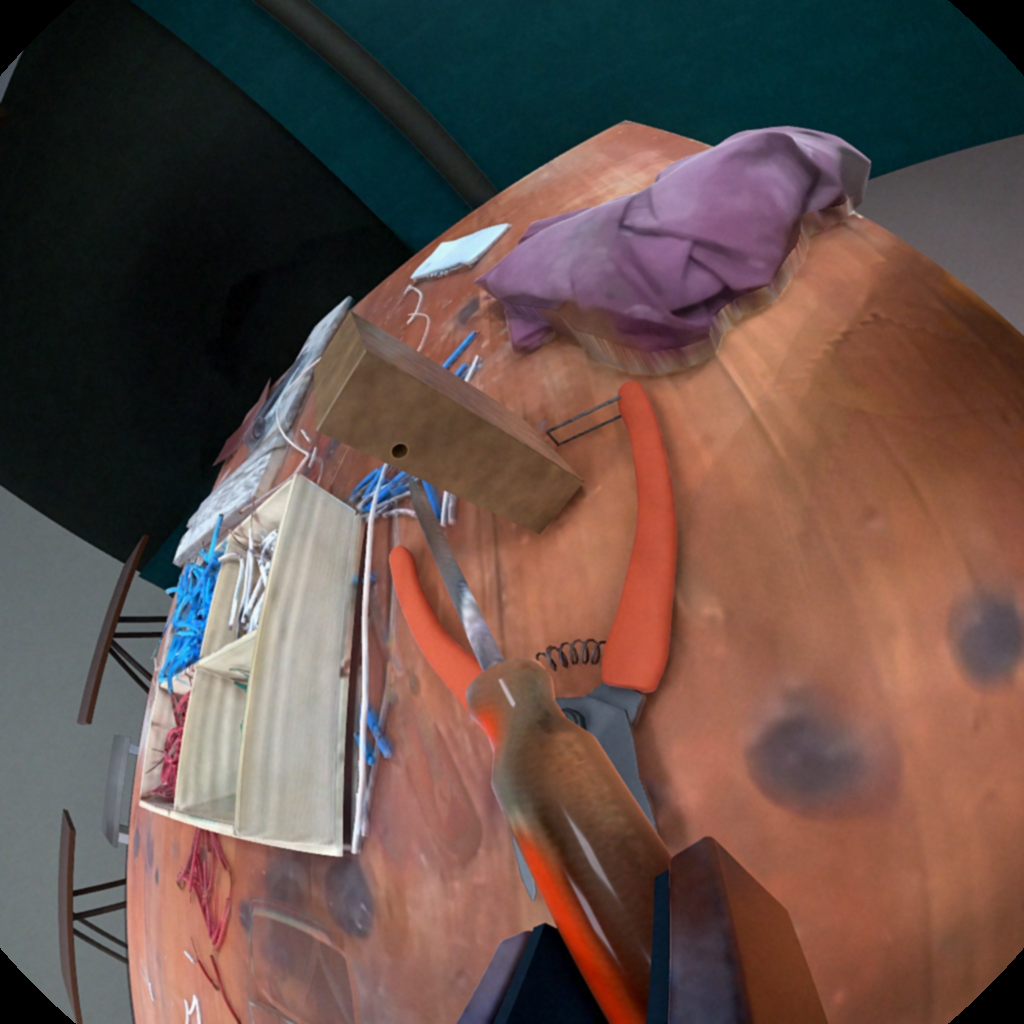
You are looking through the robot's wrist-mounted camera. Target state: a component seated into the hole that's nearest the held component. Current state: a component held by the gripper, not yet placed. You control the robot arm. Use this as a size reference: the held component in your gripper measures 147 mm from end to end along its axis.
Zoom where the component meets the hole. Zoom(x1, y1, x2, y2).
zoom(320, 410, 470, 560)
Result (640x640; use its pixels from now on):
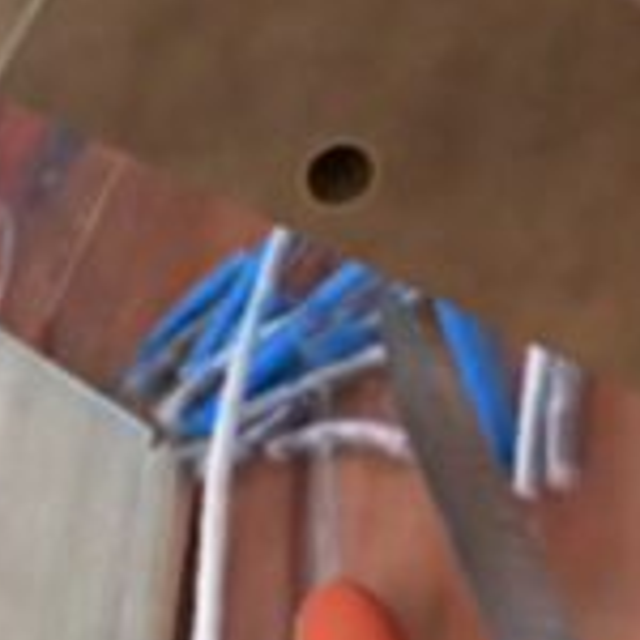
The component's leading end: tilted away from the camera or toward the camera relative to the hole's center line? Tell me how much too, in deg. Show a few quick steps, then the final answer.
If it were straight, the component would be seen about 34° from end-on
It's seen about 33° from end-on
Its back end leans 34 - 33 = 1° toward the camera, so its leading end points away from the camera
Final answer: away, 1 deg
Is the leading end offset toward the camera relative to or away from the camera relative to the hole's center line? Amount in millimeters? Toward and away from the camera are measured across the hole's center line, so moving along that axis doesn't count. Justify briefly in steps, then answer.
Leading end at (395, 313), hole at (339, 175)
Gap along the axis ≈ 22.4 mm
Pushed straight in, it lands at (332, 157)
Its miss has a component of 19.9 px toward the camera
Scale that way ≈ 11.76 px/mm
Offset = 19.9 / 11.76 = 1.7 mm
Final answer: toward, 1.7 mm
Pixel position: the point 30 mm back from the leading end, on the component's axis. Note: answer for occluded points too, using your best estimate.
(522, 601)
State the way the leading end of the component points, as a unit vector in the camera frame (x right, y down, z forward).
[-0.39, -0.55, 0.74]
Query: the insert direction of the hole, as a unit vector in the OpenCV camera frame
[-0.38, -0.56, 0.73]
